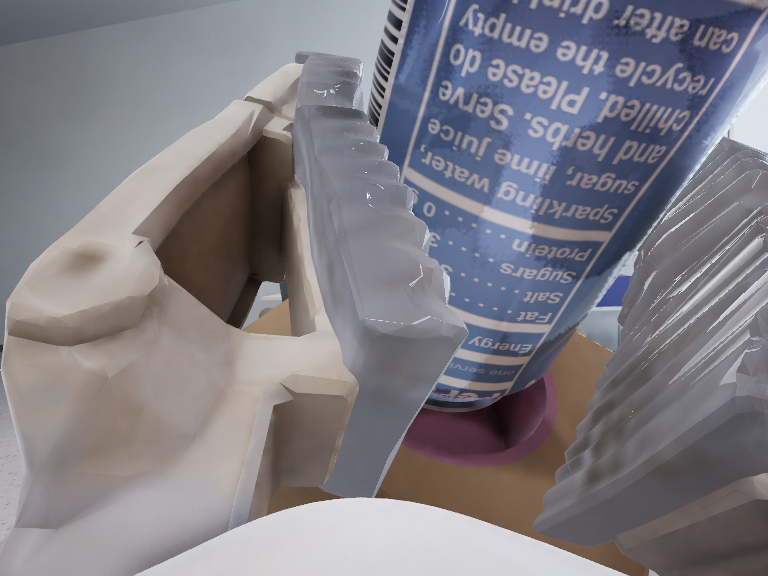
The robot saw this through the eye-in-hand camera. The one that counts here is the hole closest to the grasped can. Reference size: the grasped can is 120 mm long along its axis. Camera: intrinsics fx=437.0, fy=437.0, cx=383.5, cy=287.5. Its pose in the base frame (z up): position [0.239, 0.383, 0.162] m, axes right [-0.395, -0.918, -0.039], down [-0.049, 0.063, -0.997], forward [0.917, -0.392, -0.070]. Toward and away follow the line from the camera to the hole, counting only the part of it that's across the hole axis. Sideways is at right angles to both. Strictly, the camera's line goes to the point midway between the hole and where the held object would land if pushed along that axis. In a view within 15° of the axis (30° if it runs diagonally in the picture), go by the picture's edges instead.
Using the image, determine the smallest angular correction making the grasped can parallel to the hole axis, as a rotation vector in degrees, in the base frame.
[-1, 0, 0]
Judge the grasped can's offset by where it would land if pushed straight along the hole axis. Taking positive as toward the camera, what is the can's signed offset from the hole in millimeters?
+7.8 mm
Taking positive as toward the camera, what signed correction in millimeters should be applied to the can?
-7.8 mm
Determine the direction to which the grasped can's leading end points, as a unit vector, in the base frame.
[0.62, 0.01, -0.78]
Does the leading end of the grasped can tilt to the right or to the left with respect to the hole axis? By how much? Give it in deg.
left, 0.7°
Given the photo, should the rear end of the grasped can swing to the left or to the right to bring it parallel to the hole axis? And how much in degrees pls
left, 0.7°
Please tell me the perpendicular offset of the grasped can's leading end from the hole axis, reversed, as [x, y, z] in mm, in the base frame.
[0.3, -11.1, 0.2]
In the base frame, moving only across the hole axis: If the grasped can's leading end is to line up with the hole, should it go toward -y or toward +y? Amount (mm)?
-y, 11.1 mm
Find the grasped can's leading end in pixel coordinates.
(430,336)
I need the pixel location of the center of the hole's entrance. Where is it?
(447,359)
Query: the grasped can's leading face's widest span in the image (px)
181 px
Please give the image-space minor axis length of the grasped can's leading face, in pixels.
122 px
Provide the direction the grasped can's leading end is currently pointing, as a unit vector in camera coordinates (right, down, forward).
[-0.23, 0.75, 0.62]
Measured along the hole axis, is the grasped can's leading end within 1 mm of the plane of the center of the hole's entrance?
no
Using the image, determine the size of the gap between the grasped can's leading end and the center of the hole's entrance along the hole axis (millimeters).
13.5 mm
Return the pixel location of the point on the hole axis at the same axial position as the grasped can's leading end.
(460,331)
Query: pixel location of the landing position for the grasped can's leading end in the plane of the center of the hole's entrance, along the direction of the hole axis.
(419,364)
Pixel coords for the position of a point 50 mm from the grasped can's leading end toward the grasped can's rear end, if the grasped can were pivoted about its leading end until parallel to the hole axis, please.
(490,191)
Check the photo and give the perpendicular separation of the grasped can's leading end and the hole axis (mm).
11.1 mm
